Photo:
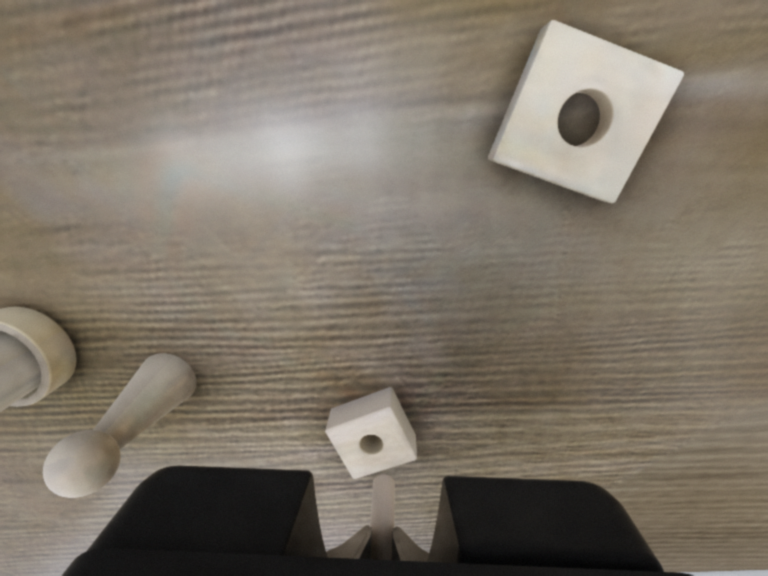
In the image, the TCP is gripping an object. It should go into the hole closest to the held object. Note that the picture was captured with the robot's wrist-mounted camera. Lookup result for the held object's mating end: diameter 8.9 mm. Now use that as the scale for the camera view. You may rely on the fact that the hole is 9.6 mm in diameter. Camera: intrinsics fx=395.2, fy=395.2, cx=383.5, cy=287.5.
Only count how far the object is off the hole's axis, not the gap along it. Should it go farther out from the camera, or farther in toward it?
Farther in toward the camera, 10.9 mm.

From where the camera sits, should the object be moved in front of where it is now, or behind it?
in front

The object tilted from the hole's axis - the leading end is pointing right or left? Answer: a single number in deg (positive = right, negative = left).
0.0

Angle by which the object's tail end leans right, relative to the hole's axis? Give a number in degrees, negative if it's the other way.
0.0
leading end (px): (383,481)
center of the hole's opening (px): (371,445)
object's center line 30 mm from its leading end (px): (380,553)
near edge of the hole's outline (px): (371,435)
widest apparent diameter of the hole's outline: 23 px
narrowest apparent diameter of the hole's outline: 19 px
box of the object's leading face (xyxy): [373, 473, 394, 490]
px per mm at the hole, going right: 2.4
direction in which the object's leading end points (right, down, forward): [0.04, -0.35, 0.94]
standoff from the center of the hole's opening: 8.0 mm
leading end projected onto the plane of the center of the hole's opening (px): (384,466)
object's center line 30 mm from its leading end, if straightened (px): (380,552)
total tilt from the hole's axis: 1.0°
